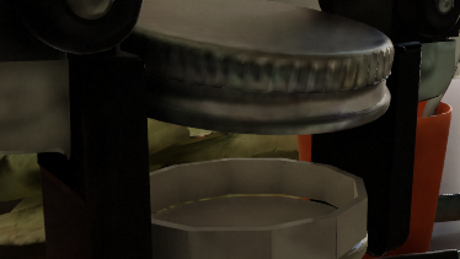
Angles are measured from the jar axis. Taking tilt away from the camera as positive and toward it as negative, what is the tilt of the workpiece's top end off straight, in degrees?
-9°

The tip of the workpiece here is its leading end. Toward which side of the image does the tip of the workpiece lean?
Left

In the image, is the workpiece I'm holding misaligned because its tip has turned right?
No
